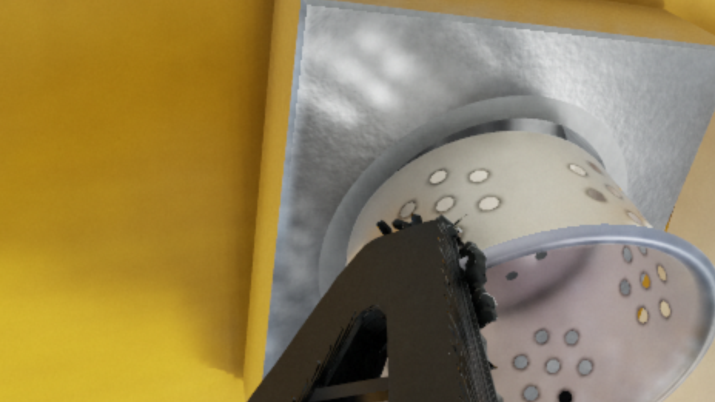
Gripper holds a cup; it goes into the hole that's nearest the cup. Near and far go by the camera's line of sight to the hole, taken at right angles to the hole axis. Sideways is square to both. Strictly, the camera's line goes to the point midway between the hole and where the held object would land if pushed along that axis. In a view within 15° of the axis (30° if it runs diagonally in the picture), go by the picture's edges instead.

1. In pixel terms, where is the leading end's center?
(486, 234)

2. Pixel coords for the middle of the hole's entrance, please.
(489, 243)

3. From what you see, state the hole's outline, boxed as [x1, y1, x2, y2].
[345, 118, 609, 349]

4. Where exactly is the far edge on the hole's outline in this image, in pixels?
(535, 315)

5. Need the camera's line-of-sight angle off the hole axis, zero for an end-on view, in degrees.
47°

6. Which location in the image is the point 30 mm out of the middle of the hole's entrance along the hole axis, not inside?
(548, 337)

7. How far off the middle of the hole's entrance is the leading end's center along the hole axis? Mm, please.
5 mm

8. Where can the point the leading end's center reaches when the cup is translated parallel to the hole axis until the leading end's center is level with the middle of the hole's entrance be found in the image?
(477, 220)

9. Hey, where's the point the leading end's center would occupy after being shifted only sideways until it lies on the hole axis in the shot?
(498, 257)

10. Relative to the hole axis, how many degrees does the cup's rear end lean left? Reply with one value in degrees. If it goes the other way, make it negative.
10

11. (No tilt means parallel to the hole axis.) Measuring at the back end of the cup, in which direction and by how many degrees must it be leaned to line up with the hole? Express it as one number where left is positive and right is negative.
-10°

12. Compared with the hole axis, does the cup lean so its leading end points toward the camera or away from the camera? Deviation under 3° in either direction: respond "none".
none

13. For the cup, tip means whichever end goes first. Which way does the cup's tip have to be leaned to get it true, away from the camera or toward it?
Away

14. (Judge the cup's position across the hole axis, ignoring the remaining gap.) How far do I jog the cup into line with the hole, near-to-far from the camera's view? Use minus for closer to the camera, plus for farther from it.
+9 mm

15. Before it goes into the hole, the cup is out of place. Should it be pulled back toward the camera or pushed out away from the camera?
Pushed out
